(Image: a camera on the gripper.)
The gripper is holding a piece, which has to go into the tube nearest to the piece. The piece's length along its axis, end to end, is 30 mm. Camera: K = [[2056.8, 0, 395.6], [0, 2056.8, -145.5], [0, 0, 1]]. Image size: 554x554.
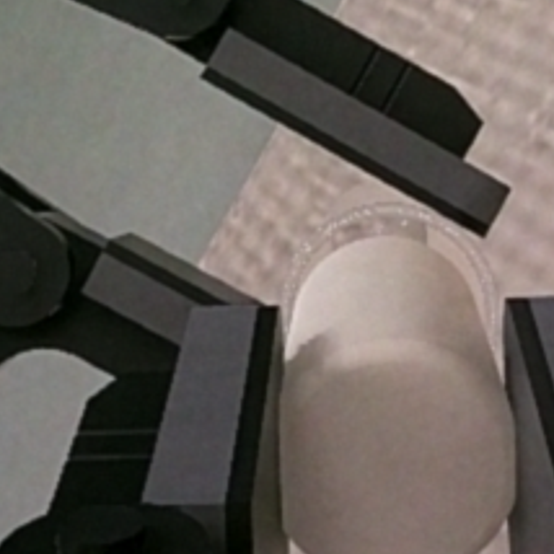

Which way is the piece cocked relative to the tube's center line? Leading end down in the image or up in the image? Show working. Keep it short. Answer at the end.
Leading end at [385, 321]
30 mm back along its center line: [393, 470]
If it were straight, that would be at [387, 352]
The difference has a component of 119.7 px down in the image
At about 13.94 px/mm, that's 119.7 / 13.94 = 8.6 mm
Its tail end leans asin(8.6 / 30) = 17° that way, so its leading end points up in the image
Final answer: up
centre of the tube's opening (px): [389, 315]
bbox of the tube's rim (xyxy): [292, 218, 485, 415]
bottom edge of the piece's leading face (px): [384, 409]
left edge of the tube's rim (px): [291, 315]
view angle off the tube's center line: 4 degrees
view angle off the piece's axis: 21 degrees
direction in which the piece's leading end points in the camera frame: [-0.02, -0.14, 0.99]

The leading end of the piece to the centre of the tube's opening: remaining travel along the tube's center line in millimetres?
Unclear when looking along the axis: probably 0 to 13 mm. A side view would help.
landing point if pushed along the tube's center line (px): [385, 316]
